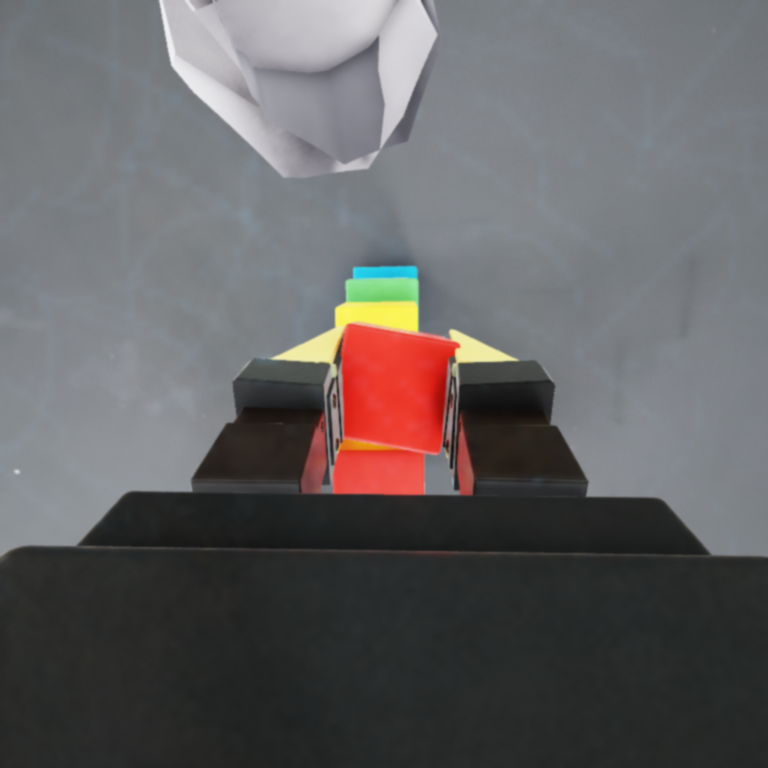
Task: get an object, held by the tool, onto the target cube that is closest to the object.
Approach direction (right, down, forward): [0.04, -0.21, 0.98]

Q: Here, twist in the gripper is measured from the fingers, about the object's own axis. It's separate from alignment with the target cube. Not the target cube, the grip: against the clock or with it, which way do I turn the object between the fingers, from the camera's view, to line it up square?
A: against

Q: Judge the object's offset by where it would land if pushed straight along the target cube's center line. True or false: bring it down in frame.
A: False

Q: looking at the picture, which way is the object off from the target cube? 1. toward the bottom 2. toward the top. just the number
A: 1

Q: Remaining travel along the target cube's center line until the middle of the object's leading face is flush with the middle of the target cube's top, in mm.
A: Can't tell exactly when looking along the axis: roughly 11 to 31 mm. A look from the side would settle it.
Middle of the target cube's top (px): (376,348)
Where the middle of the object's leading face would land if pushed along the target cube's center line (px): (395,360)
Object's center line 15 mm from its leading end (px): (393,382)

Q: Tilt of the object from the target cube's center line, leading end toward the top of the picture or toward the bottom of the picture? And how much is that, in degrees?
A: 4.3° down

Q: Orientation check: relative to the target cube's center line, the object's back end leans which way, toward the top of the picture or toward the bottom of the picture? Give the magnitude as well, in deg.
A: 4.3° up

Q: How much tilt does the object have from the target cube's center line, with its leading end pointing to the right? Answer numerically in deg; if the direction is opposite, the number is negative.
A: -0.8
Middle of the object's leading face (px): (393,376)
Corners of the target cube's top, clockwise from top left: (334,306), (418,305), (418,388), (336,388)
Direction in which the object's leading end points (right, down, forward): [0.02, -0.14, 0.99]

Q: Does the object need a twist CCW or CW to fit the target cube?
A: It needs a 10.8° twist CCW.

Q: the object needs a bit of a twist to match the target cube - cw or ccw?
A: ccw
